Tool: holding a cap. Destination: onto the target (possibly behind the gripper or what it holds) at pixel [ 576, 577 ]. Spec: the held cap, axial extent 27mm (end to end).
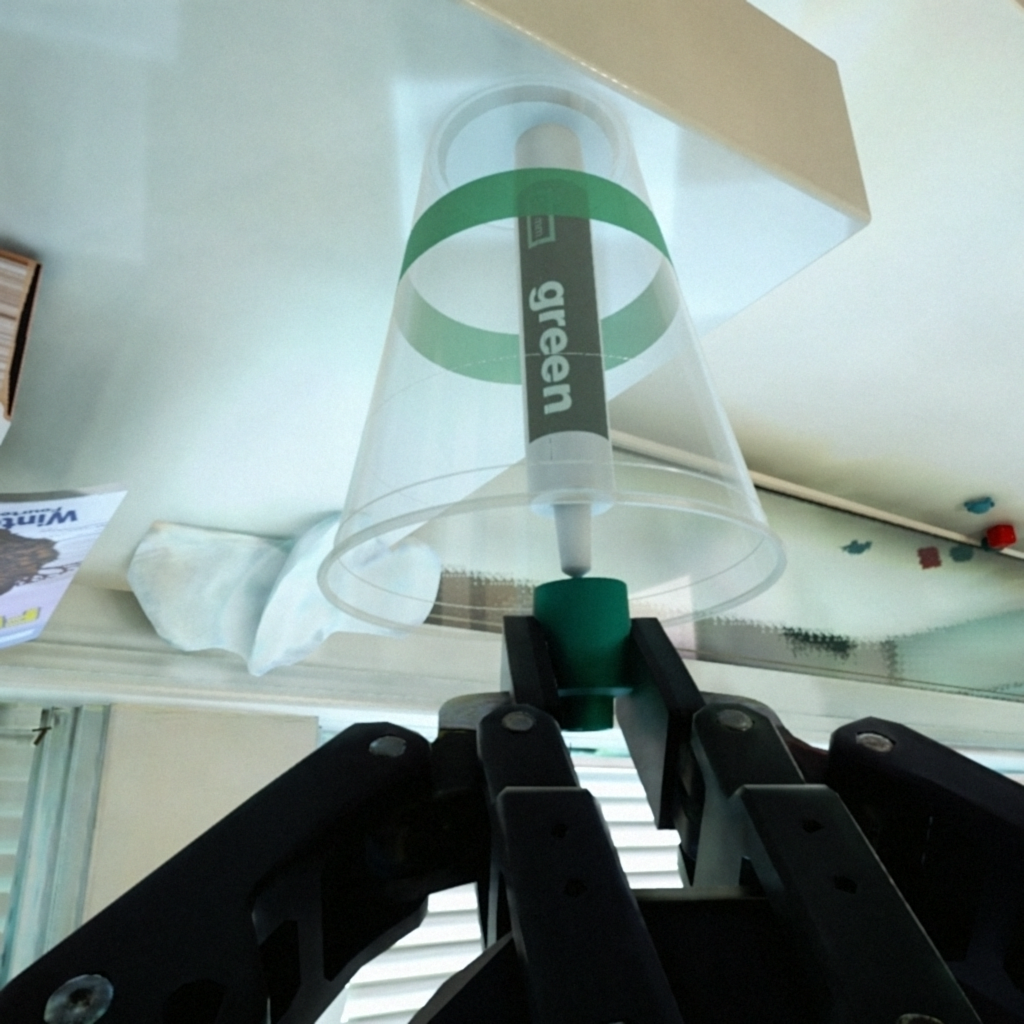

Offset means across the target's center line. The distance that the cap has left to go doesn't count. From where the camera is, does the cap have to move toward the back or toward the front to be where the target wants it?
back

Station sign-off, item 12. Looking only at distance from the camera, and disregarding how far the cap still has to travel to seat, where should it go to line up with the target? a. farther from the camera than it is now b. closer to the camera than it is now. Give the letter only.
a

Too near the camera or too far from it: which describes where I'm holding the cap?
Too near the camera.

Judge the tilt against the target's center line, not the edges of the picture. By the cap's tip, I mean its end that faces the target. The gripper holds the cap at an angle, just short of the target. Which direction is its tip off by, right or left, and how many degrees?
Right, 1.5 degrees

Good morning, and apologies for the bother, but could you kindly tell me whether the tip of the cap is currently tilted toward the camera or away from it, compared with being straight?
Toward
